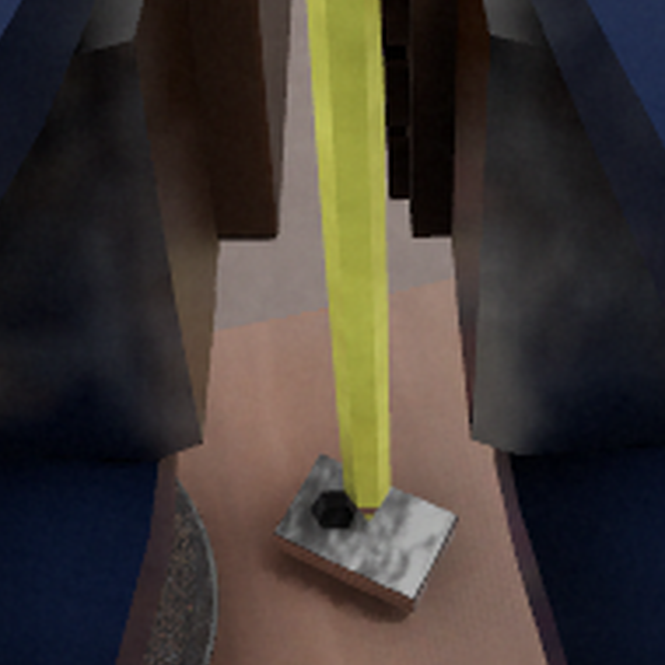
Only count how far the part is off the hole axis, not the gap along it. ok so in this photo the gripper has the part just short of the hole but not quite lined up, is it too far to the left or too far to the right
too far to the right
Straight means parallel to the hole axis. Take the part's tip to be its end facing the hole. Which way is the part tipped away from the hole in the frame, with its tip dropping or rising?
dropping
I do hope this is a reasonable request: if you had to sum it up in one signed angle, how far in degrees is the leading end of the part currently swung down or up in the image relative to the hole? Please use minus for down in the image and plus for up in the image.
-12°
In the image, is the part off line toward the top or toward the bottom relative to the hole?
Toward the bottom
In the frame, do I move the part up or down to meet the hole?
up
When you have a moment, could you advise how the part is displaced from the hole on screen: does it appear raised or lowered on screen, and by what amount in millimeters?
Lowered, 2.1 mm
